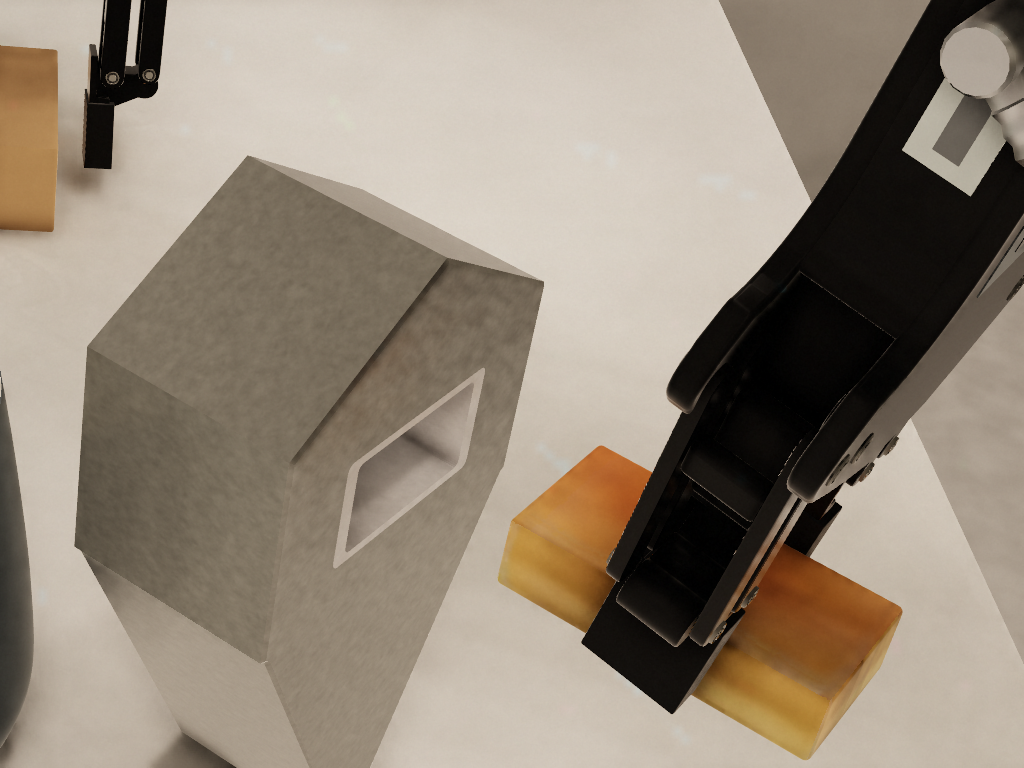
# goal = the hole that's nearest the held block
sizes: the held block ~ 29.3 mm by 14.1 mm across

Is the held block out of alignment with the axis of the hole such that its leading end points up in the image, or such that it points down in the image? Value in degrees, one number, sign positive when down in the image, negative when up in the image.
0
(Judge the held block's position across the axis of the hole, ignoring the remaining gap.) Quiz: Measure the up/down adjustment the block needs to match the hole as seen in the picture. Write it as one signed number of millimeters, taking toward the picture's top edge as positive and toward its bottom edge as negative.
-4.8 mm
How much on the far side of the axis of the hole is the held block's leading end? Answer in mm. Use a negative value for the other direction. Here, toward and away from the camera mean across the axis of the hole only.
-4.4
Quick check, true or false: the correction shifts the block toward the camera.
False
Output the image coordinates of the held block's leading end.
[547, 510]
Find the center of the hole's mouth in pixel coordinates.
[411, 465]
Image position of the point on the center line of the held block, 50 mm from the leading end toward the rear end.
[806, 655]
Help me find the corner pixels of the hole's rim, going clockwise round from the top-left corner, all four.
[359, 466], [475, 379], [457, 465], [344, 555]
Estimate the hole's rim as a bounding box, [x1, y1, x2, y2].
[344, 379, 475, 555]
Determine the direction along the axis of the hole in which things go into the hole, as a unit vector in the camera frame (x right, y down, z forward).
[-0.82, -0.44, 0.36]
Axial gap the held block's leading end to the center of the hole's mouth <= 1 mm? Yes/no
no
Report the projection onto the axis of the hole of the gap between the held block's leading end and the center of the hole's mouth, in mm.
27.6 mm
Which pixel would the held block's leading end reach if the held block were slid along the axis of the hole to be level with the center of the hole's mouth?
[416, 437]
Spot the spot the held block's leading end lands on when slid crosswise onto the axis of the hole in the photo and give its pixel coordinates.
[541, 539]
